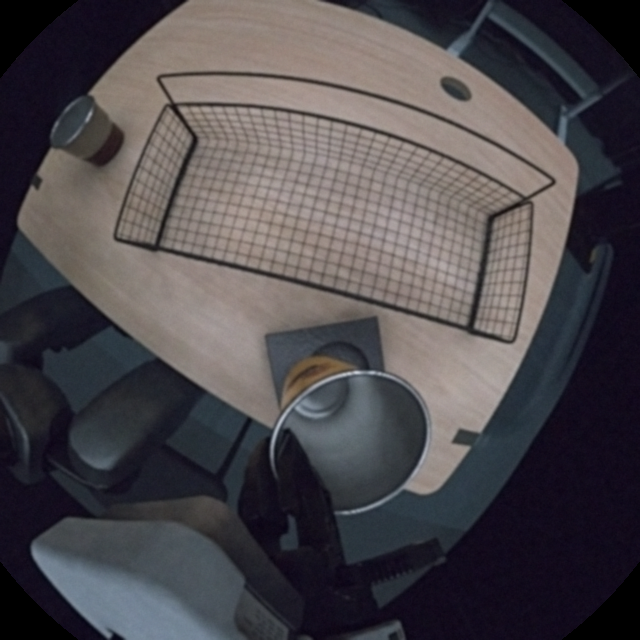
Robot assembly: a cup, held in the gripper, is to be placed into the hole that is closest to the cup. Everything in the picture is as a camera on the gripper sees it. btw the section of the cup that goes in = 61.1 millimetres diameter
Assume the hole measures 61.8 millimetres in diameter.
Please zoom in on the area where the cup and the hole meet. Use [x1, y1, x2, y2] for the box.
[230, 290, 440, 500]
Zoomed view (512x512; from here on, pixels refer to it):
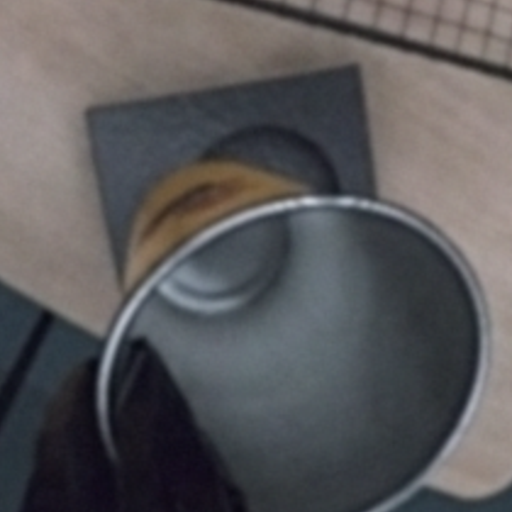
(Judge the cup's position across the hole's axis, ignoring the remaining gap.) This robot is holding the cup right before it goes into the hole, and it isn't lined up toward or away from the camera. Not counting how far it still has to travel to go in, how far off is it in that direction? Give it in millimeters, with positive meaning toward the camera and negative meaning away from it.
-3.7 mm
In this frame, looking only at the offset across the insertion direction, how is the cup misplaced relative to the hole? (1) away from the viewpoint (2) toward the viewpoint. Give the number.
1
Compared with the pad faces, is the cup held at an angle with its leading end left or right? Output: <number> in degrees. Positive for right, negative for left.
-10
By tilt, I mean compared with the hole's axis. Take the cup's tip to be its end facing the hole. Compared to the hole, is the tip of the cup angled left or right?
Left.
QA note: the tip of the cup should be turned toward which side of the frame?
Right
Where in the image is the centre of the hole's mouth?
[263, 202]
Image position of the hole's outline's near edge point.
[247, 126]
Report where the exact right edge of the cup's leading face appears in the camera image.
[292, 221]
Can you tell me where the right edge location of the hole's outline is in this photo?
[339, 185]
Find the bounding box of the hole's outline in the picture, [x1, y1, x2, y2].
[184, 125, 340, 276]
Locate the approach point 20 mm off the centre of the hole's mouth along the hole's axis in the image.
[268, 216]
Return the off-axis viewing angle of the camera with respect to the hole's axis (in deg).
16
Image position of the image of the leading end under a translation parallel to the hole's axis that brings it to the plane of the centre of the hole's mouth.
[213, 223]
